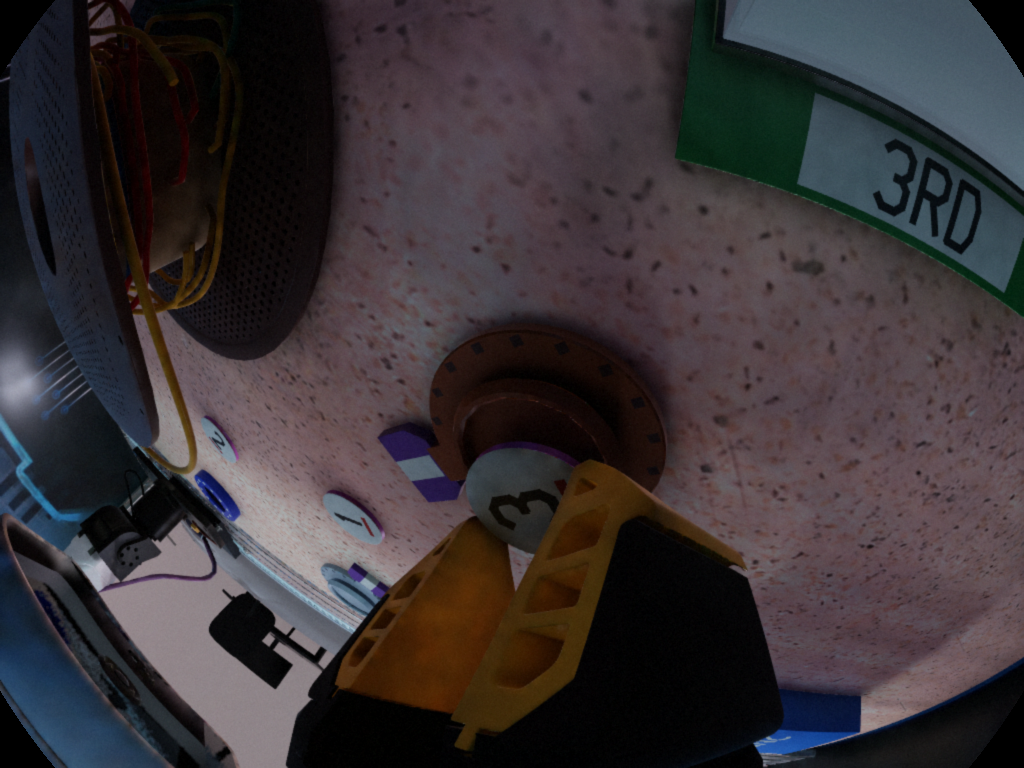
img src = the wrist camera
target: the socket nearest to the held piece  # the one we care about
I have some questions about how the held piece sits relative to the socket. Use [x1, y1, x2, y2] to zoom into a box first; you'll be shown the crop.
[380, 320, 700, 640]
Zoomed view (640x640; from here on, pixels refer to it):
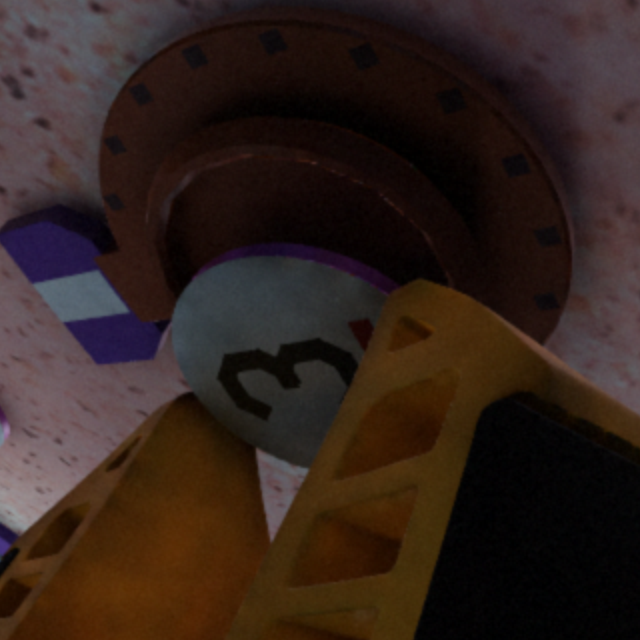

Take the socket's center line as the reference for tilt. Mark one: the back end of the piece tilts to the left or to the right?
left

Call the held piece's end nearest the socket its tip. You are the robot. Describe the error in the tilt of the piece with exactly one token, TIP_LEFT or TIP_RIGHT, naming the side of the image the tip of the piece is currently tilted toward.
TIP_RIGHT

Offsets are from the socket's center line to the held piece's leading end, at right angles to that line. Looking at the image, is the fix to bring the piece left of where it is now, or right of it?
The fix is to bring it left.

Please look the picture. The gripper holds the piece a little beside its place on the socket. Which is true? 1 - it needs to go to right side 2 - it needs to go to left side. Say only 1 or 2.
2

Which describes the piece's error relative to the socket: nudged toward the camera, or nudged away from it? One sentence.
It's nudged away from the camera.

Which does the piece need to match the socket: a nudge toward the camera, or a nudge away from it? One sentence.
It needs a nudge toward the camera.

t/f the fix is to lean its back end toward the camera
false

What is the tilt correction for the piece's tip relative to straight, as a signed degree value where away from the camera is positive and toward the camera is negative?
-4°

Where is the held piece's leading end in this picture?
x=314, y=362

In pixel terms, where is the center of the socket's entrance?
x=298, y=286

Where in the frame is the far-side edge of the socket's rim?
x=262, y=369

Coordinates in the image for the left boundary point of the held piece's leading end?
x=184, y=295

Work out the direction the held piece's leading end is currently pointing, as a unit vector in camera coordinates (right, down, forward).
[0.38, -0.46, 0.80]

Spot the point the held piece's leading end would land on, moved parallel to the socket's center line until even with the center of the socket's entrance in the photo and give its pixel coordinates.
x=330, y=327
